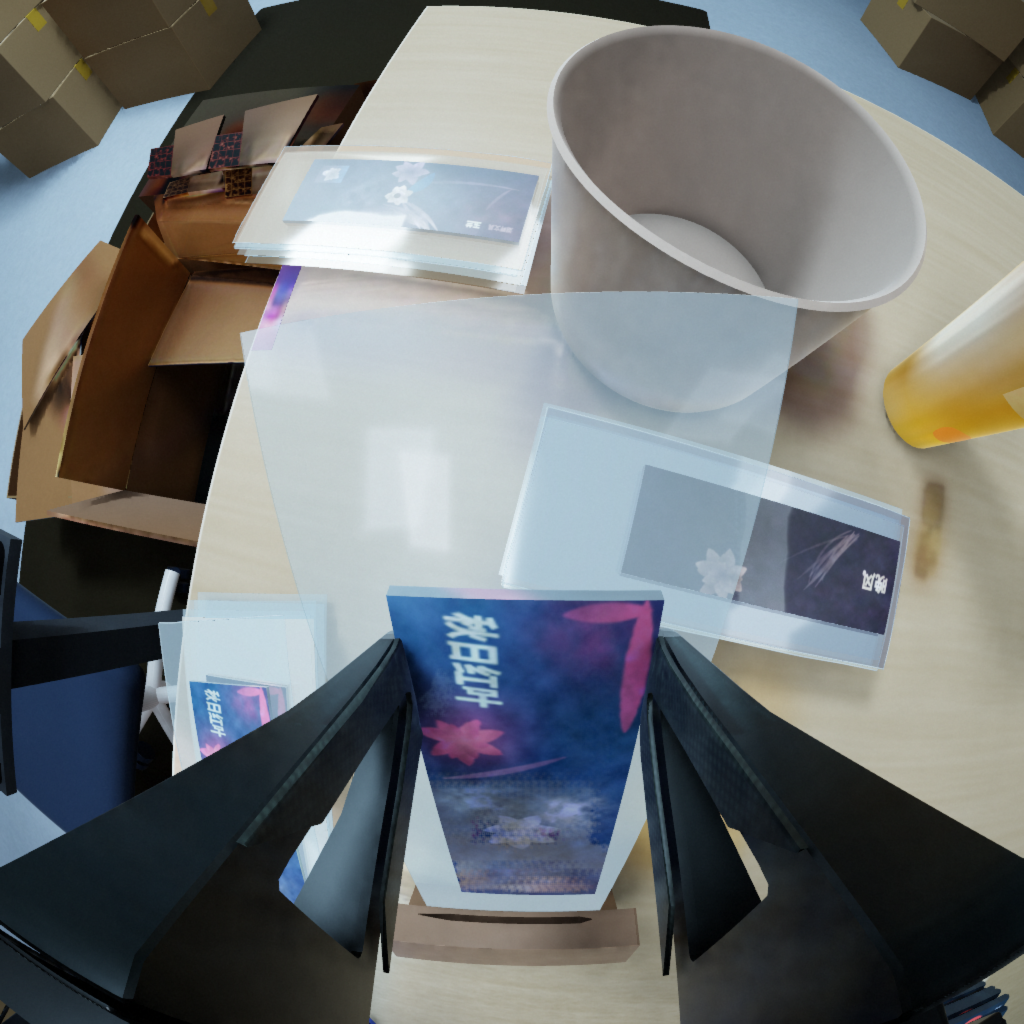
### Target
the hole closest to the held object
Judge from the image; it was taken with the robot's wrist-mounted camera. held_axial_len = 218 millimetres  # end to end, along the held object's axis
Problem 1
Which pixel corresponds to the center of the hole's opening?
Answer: x=504, y=920
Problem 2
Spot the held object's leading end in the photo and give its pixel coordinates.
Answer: x=513, y=911
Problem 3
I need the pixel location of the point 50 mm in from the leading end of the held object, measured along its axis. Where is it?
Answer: x=513, y=868
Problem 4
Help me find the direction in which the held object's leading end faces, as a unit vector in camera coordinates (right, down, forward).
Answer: [0.00, 0.88, 0.48]
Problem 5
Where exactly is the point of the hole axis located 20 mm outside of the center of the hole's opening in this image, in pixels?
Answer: x=503, y=906
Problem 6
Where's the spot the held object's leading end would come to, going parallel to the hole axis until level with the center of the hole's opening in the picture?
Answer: x=513, y=916
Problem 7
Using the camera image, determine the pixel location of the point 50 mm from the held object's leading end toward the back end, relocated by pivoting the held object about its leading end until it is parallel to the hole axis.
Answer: x=513, y=867
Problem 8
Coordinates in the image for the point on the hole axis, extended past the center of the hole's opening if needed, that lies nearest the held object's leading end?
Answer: x=504, y=914
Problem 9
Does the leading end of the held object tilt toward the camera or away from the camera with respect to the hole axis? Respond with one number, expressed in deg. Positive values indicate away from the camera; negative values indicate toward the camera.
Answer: 0
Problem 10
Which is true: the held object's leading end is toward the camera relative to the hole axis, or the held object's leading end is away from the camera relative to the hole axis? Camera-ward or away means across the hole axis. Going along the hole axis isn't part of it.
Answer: away
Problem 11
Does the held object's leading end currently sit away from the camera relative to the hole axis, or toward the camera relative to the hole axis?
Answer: away
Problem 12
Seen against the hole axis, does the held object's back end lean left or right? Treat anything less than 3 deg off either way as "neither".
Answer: neither
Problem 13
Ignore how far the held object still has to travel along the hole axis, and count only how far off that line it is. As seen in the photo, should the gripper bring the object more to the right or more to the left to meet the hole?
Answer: It should bring it more to the left.
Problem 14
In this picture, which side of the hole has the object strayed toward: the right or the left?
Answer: It has strayed toward the right.
